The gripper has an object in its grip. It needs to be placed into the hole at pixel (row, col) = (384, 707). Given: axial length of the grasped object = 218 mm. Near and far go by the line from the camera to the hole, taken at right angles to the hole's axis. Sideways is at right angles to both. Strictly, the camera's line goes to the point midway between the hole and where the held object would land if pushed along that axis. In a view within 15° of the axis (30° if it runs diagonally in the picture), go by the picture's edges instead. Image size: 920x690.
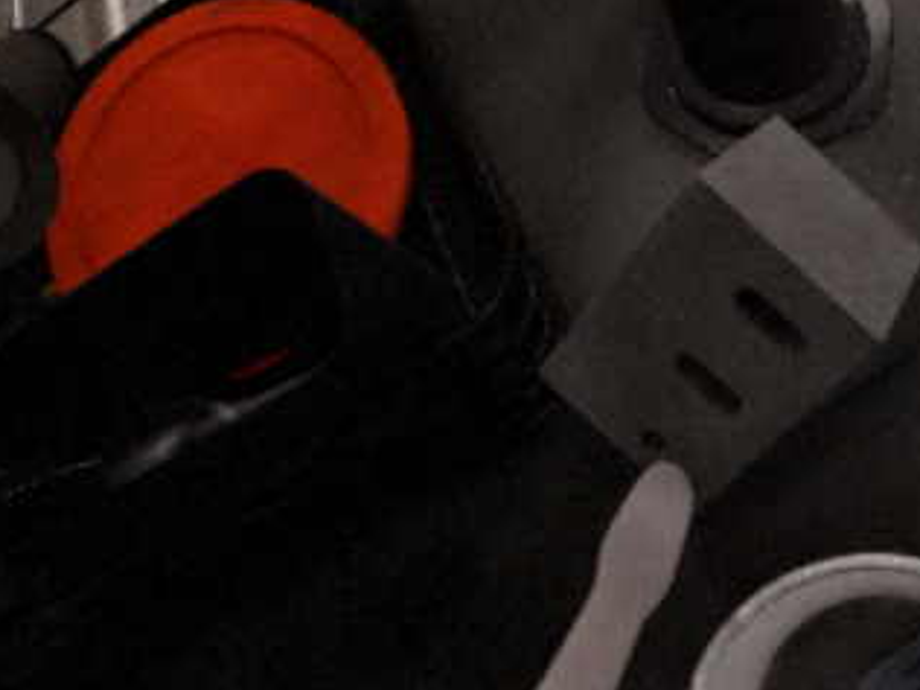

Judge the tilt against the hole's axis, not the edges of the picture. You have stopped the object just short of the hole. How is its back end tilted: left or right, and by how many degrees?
Right, 3.4°
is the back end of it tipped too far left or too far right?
right
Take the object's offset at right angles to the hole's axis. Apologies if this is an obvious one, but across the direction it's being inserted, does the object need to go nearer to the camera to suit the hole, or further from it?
nearer
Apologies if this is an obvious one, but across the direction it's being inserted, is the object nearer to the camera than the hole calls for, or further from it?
further
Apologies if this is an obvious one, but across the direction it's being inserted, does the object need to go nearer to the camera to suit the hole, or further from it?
nearer
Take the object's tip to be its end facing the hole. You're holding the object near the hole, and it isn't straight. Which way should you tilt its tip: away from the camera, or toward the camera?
toward
